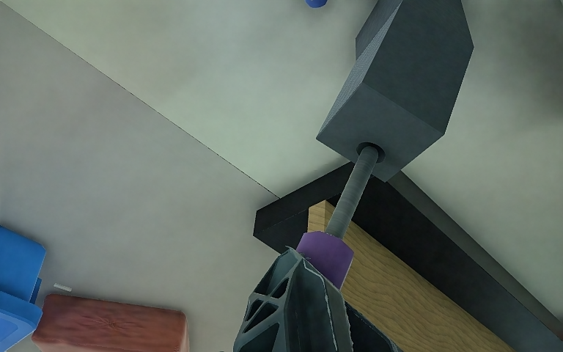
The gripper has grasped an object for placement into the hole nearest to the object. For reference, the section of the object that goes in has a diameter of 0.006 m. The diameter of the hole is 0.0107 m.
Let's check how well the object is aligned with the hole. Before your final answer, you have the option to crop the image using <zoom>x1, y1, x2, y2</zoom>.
<zoom>320, 110, 450, 240</zoom>
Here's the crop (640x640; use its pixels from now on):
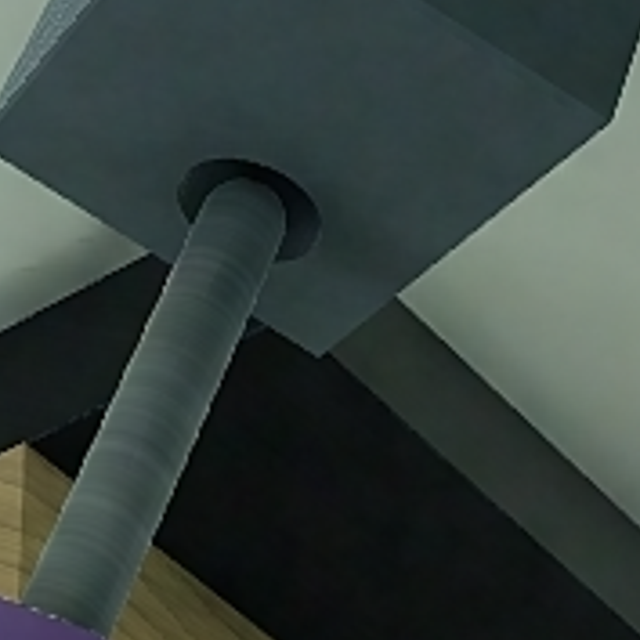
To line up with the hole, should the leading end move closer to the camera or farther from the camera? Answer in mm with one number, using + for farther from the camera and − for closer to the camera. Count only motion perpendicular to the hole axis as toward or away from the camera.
3.6
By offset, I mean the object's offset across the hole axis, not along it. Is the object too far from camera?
No
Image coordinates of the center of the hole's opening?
(249, 211)
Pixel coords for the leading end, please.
(256, 191)
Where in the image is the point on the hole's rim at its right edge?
(319, 240)
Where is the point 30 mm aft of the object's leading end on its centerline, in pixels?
(107, 524)
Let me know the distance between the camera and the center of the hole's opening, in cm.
18.7 cm
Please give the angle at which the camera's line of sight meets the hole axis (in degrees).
51°
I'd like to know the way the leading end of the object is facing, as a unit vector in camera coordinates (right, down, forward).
[0.41, -0.74, 0.53]
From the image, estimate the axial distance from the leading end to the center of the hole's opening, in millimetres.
1.0 mm
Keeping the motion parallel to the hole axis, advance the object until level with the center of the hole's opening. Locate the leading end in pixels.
(260, 181)
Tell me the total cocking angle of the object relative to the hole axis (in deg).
0°
